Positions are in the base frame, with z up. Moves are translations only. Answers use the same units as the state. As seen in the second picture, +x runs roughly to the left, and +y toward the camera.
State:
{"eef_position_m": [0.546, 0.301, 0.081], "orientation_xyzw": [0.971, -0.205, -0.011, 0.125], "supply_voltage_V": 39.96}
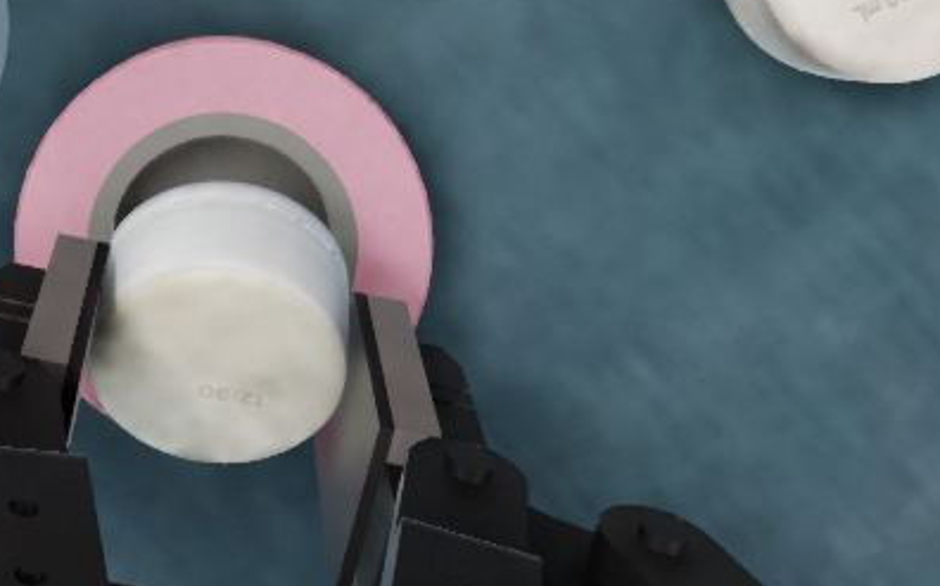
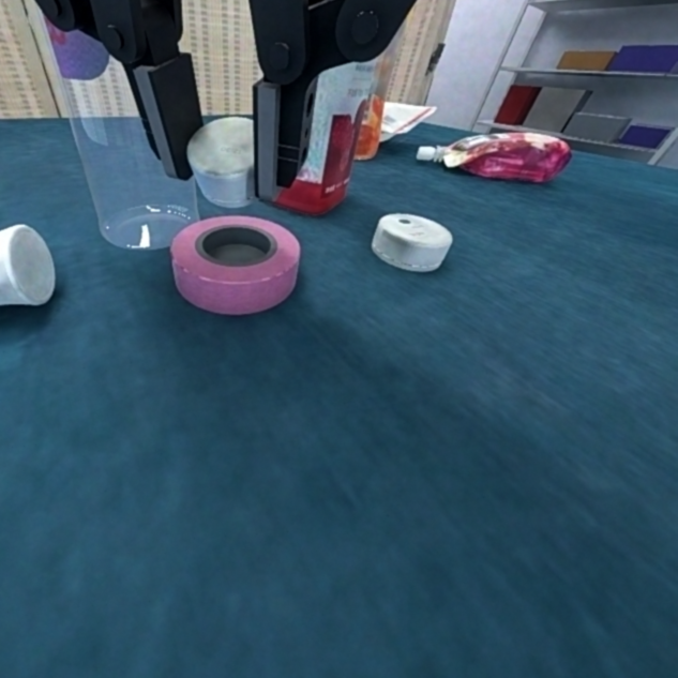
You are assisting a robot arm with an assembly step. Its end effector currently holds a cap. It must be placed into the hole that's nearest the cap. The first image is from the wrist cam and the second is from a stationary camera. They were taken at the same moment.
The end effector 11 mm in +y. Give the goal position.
[0.546, 0.312, 0.081]
